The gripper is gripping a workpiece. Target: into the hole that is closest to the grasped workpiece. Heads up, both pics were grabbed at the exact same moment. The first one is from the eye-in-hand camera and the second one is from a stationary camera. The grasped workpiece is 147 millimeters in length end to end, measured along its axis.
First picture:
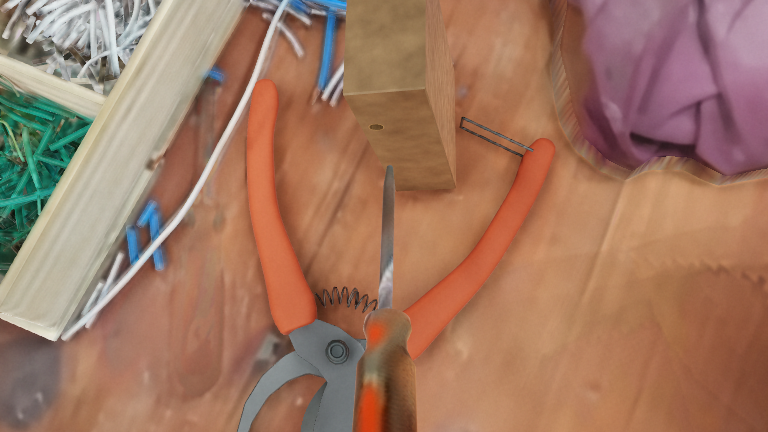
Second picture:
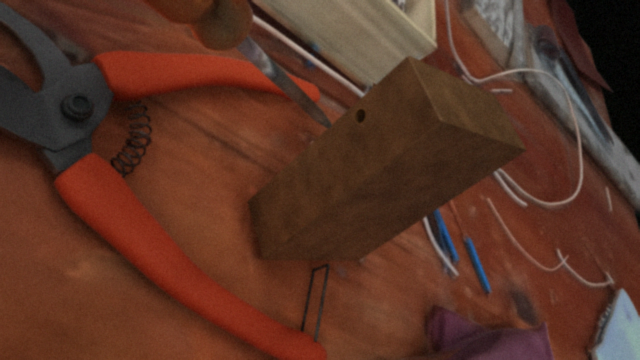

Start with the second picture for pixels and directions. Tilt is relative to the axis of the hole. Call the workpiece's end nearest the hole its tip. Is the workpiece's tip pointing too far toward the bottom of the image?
Yes
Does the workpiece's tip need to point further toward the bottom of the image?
No
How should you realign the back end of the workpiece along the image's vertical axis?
Tilt it down
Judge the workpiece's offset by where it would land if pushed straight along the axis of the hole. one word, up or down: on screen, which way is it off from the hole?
down
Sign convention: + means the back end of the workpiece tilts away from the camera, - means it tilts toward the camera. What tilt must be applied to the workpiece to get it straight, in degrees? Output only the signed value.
+19
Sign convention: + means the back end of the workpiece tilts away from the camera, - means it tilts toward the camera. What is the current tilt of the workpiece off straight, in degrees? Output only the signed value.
-19
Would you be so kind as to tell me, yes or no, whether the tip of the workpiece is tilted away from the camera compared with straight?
Yes
